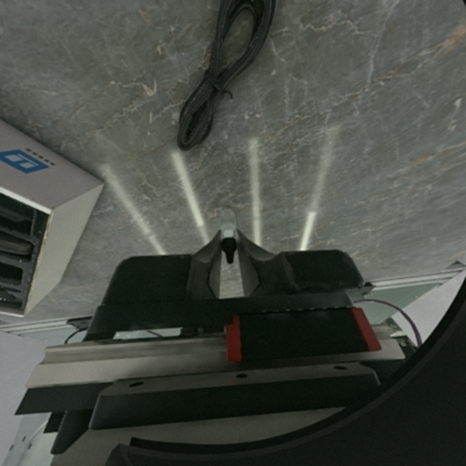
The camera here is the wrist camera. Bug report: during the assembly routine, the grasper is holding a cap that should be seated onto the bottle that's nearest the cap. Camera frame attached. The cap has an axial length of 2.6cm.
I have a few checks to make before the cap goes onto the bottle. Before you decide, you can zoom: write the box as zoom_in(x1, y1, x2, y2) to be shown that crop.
zoom_in(180, 180, 280, 280)
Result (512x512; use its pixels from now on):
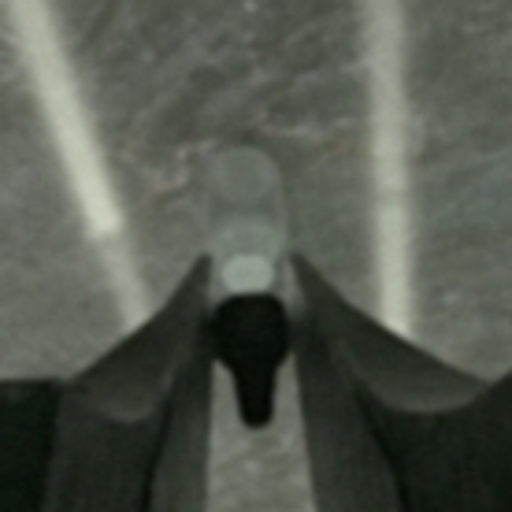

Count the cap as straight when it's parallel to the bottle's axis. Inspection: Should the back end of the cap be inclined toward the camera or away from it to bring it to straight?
The back end should be inclined 19° toward the camera.

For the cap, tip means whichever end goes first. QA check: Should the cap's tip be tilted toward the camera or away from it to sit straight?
The tip should be tilted 19° away from the camera.

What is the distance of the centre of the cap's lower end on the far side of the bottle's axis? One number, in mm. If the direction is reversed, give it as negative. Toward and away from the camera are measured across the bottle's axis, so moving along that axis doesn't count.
-4.1

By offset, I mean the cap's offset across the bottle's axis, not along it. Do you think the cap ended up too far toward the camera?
Yes

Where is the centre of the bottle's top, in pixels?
[247, 274]

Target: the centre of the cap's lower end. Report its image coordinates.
[250, 309]

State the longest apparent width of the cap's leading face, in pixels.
73 px

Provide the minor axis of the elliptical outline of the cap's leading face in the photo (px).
36 px

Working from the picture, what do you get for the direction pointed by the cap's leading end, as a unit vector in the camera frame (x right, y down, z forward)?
[-0.07, -0.84, 0.54]

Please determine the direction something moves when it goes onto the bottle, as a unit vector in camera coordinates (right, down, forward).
[-0.06, -0.63, 0.78]

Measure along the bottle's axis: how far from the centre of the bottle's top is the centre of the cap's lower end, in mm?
16.4 mm

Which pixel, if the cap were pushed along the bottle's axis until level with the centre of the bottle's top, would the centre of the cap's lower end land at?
[247, 260]

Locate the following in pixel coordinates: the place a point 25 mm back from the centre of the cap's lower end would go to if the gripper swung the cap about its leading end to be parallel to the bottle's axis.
[254, 401]
